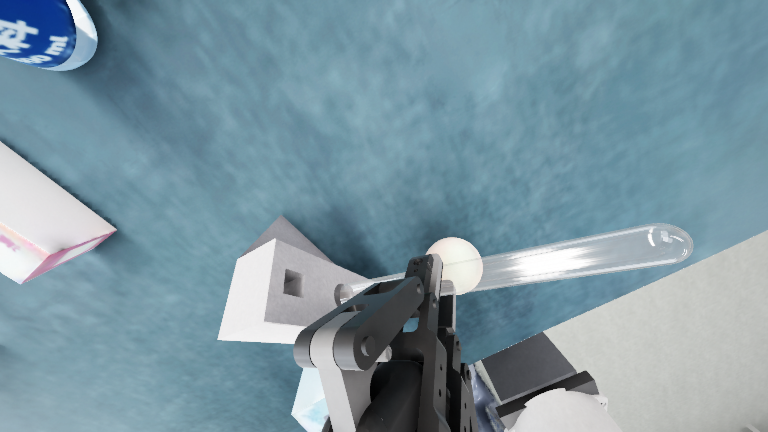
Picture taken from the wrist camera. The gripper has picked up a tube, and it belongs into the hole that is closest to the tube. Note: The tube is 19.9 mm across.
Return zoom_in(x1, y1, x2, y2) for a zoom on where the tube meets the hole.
zoom_in(300, 250, 400, 350)
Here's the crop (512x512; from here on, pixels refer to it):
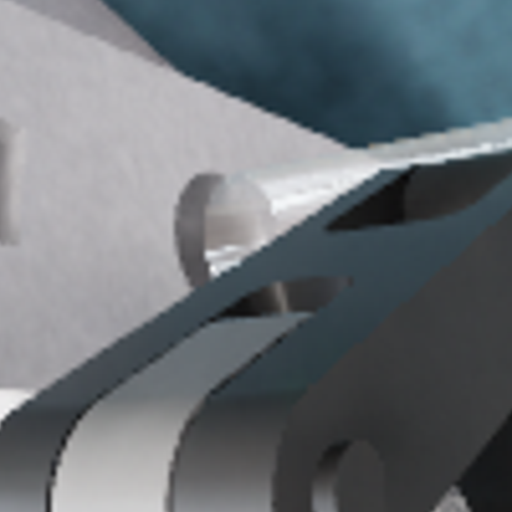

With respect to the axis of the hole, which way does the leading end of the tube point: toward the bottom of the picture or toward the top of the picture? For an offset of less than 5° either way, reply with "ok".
Up

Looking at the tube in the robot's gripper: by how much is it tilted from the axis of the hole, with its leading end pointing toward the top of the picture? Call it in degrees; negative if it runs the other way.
8
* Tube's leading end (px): [242, 236]
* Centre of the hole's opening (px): [223, 244]
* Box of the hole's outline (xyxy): [174, 171, 268, 320]
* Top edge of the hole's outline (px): [202, 172]
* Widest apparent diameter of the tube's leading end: 128 px
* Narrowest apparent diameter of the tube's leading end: 77 px
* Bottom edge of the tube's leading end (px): [253, 299]
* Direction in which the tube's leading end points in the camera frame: [-0.86, 0.28, 0.43]
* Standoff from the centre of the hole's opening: 4 mm
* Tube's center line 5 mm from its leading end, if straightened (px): [266, 227]
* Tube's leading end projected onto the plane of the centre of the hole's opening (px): [223, 243]
